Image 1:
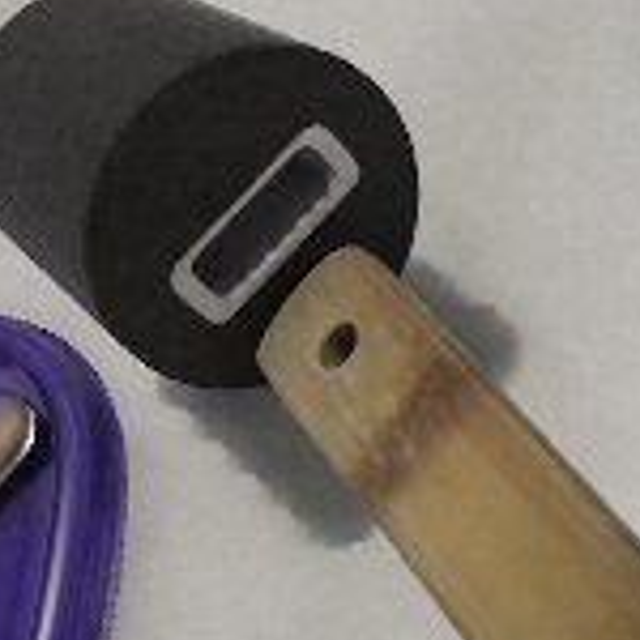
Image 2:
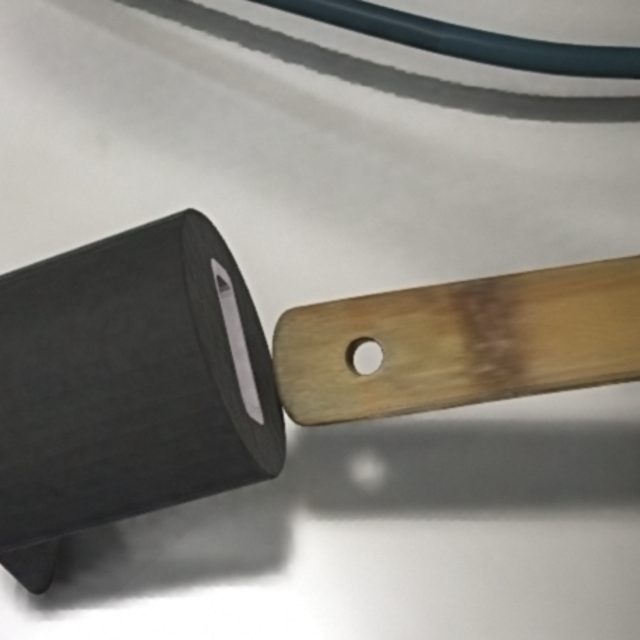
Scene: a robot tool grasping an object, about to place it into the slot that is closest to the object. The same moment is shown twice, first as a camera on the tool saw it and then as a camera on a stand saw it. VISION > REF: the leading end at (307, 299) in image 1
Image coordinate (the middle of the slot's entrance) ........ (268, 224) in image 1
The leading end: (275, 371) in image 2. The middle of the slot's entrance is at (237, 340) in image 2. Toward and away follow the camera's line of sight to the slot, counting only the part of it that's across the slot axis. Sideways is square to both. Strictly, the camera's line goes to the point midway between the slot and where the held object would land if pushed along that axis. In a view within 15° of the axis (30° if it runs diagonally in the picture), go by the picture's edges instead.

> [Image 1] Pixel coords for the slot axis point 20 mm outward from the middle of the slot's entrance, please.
(332, 264)
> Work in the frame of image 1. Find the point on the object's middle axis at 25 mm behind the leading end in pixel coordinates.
(372, 376)
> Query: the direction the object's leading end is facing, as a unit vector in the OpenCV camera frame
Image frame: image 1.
[-0.55, -0.45, 0.71]
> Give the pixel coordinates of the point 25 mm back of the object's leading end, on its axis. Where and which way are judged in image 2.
(396, 354)
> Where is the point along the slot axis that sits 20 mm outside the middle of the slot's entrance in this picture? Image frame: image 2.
(332, 310)
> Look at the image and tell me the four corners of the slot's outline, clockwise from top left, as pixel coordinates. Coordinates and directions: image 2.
(214, 271), (231, 287), (260, 410), (243, 398)
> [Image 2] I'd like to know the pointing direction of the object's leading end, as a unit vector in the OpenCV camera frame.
[-0.92, 0.16, 0.36]
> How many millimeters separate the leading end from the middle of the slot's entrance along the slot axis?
3.3 mm
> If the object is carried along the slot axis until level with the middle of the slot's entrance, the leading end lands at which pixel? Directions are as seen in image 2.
(260, 376)
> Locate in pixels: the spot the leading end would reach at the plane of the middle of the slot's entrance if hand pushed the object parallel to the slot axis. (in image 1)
(297, 292)
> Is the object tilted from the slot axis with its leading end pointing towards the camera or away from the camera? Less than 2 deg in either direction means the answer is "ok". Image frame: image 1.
ok
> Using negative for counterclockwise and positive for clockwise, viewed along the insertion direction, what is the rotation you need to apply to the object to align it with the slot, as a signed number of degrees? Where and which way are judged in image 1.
+10.3°
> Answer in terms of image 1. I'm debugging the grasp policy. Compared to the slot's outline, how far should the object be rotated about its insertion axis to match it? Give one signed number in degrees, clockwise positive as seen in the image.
10.3°
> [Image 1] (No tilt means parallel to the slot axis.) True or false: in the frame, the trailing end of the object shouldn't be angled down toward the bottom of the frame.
True
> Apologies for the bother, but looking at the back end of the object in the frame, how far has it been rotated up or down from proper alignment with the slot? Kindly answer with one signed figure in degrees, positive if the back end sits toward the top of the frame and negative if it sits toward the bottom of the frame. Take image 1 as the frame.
-8.7°
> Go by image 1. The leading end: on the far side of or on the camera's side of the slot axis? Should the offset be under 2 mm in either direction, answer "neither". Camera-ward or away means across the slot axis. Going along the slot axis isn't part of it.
Far side
